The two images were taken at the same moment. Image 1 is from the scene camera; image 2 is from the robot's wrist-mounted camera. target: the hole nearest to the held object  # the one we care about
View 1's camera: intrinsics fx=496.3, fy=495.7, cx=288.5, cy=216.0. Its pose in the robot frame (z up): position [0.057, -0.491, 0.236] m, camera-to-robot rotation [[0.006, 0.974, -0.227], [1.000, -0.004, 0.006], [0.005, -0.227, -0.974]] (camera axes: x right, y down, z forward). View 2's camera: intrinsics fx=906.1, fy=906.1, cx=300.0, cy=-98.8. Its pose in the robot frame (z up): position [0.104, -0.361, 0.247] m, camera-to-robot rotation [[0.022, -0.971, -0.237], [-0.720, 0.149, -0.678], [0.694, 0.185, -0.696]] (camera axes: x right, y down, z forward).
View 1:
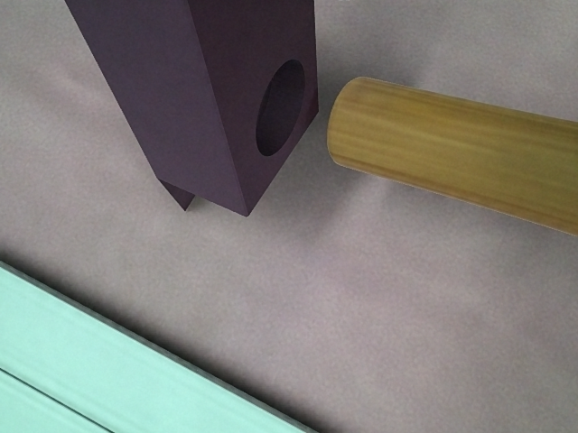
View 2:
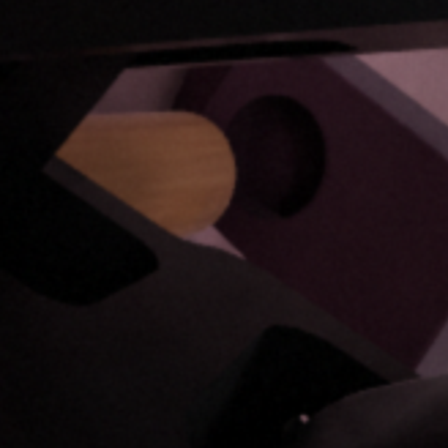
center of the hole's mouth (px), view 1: (281,109)
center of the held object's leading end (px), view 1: (348,121)
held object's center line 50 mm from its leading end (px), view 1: (519,164)
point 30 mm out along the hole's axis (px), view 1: (379,143)
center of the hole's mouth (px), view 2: (271,156)
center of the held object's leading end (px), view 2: (181,172)
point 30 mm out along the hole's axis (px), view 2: (200,154)
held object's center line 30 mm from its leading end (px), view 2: (121,181)
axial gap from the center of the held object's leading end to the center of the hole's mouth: 15.8 mm
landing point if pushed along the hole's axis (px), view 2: (219,172)
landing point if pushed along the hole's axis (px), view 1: (302,105)

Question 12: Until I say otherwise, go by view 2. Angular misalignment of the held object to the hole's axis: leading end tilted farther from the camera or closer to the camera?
farther

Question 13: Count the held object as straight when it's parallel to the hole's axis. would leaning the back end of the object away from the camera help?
yes

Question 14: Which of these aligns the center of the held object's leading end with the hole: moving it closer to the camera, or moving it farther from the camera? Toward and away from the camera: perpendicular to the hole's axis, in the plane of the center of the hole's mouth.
closer

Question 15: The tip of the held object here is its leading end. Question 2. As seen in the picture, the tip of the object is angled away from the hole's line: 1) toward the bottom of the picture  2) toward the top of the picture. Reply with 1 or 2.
2

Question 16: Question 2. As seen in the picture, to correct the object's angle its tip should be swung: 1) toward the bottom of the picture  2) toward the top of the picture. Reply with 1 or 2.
1

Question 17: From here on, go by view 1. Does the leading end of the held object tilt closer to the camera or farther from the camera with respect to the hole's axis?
farther

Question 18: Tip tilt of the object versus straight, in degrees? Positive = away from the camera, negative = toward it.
+12°
